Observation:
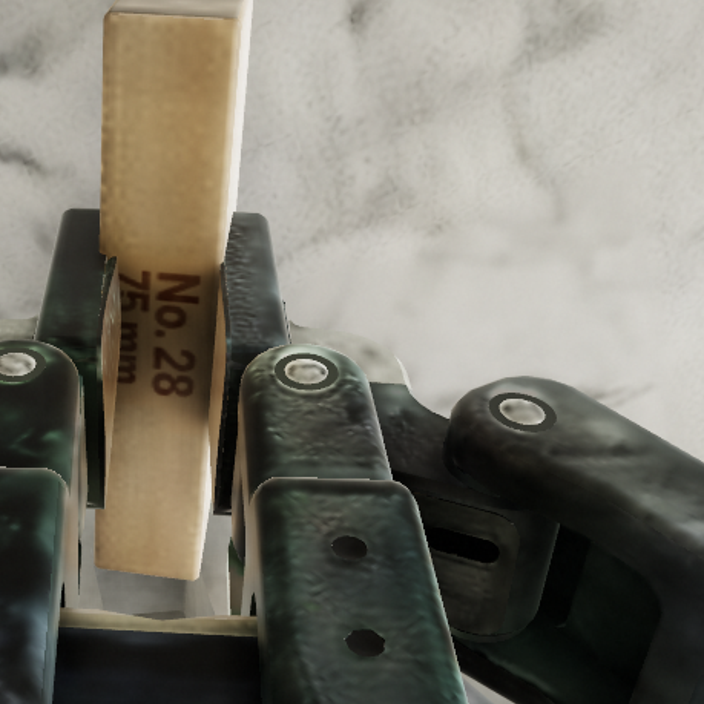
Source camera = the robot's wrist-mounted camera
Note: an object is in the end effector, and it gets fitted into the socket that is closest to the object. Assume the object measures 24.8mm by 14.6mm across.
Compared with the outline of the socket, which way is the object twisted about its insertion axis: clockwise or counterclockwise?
It's twisted clockwise.
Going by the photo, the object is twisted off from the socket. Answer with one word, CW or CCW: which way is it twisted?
CW
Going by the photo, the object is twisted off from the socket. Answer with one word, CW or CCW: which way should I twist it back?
CCW
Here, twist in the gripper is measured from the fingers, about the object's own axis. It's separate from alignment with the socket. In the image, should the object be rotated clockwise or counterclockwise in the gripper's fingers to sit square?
counterclockwise
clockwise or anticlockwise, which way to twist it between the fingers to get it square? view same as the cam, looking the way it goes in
anticlockwise
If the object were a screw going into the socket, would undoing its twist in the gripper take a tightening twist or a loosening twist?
It would take a loosening twist of 7 degrees.
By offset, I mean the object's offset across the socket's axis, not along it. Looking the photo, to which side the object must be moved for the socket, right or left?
Right
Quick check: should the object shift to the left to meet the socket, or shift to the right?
It should shift to the right.
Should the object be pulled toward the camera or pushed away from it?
pulled
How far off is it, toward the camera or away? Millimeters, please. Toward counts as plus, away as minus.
-8 mm
